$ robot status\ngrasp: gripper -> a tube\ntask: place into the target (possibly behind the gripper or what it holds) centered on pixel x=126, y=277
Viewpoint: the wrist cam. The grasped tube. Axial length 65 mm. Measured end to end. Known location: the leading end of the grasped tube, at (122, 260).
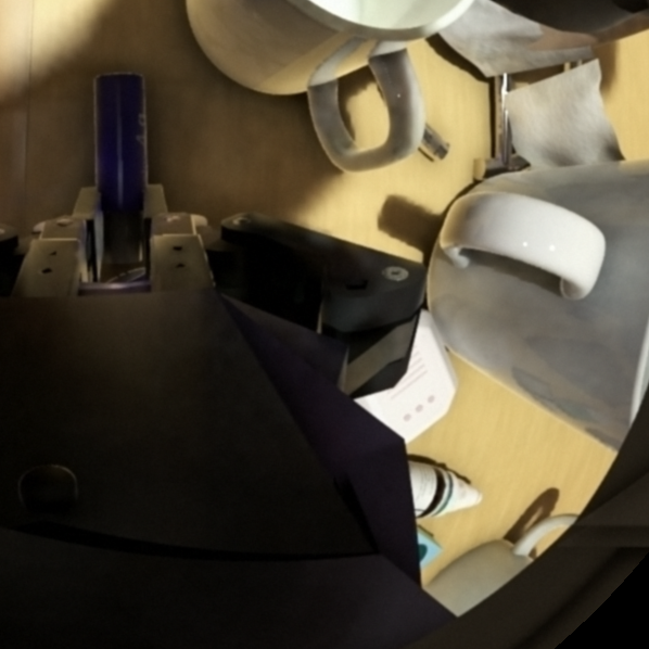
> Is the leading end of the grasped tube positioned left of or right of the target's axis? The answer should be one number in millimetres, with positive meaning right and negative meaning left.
1

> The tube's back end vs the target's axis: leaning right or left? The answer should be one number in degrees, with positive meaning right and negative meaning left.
21

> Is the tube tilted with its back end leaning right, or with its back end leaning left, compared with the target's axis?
right

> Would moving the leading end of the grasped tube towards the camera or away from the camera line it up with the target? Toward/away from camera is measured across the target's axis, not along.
away

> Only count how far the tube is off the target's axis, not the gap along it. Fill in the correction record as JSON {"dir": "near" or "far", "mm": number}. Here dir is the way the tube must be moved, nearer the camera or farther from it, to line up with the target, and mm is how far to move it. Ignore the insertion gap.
{"dir": "far", "mm": 6}

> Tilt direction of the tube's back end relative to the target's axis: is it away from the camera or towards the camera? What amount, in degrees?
towards, 1°

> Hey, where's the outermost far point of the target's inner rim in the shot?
(124, 274)

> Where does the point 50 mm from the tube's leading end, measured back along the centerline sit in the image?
(120, 119)

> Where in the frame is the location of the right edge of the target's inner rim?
(145, 269)

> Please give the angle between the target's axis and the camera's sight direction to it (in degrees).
79°

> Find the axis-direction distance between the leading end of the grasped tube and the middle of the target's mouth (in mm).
7 mm

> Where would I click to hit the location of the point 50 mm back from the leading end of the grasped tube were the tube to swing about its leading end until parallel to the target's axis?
(70, 129)

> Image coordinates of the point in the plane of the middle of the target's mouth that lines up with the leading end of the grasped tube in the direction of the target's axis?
(130, 279)
